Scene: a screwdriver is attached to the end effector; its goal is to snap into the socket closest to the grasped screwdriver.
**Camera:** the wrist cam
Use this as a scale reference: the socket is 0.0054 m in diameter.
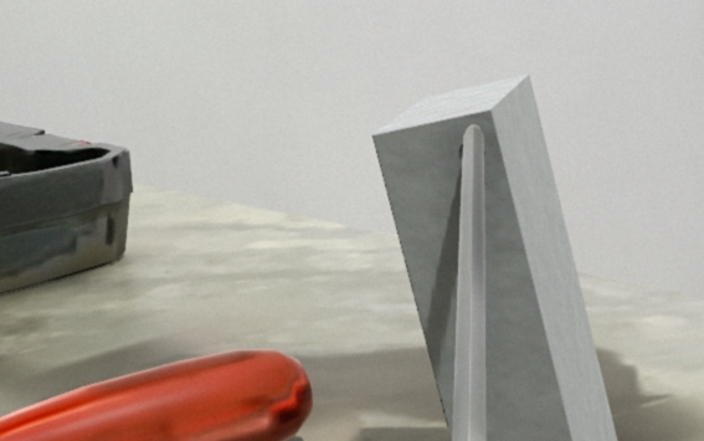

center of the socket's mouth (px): (471, 153)
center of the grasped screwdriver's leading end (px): (473, 127)
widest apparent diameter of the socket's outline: 27 px
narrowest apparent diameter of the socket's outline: 26 px
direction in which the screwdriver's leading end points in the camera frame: [-0.04, -0.33, 0.94]
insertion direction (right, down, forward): [0.15, -0.20, 0.97]

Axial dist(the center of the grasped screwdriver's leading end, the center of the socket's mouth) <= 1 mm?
yes
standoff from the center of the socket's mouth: 0.3 mm
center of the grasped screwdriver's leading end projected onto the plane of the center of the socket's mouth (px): (474, 127)

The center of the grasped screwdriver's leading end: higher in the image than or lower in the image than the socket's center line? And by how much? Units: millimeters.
higher, 5.3 mm

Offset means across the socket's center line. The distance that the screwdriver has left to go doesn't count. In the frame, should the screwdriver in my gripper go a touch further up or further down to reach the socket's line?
down

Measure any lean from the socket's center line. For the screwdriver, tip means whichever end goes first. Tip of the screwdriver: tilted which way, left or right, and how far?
11° to the left

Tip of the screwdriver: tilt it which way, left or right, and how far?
11° to the right

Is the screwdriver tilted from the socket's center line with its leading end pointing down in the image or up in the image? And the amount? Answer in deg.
up, 8°

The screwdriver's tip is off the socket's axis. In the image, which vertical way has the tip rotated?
Up
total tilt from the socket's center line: 13°
